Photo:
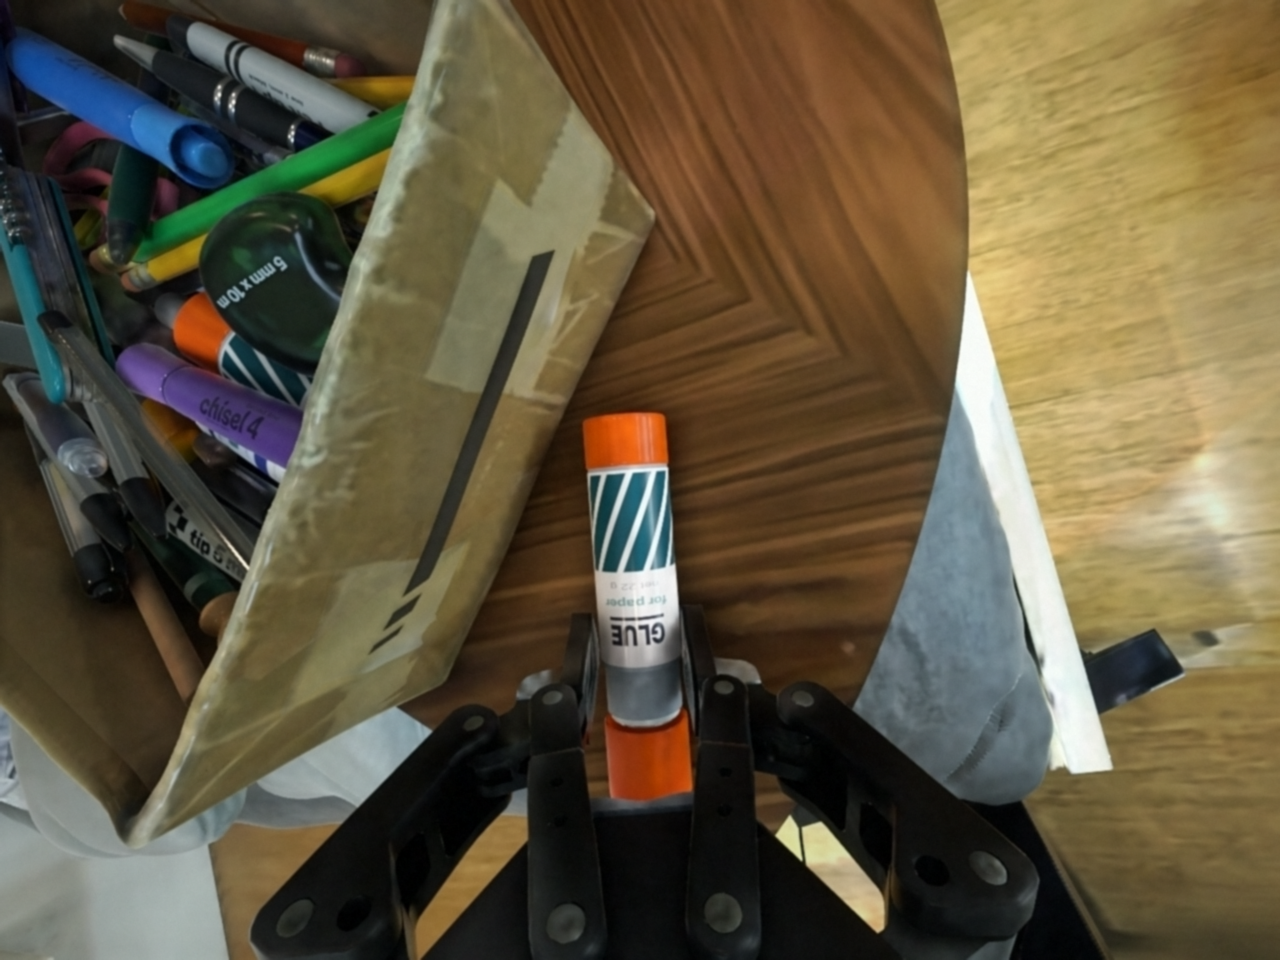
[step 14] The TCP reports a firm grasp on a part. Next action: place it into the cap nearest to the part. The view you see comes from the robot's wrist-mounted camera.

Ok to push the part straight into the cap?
Yes. It's lined up and straight, so guide it straight in.

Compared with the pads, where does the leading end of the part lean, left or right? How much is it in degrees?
1° right

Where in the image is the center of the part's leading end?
(645, 714)

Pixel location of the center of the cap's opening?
(645, 716)

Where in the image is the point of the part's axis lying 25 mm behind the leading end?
(640, 638)

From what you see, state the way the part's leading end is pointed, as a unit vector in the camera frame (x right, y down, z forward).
[0.08, 1.00, -0.01]

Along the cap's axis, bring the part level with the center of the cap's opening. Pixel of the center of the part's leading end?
(646, 715)
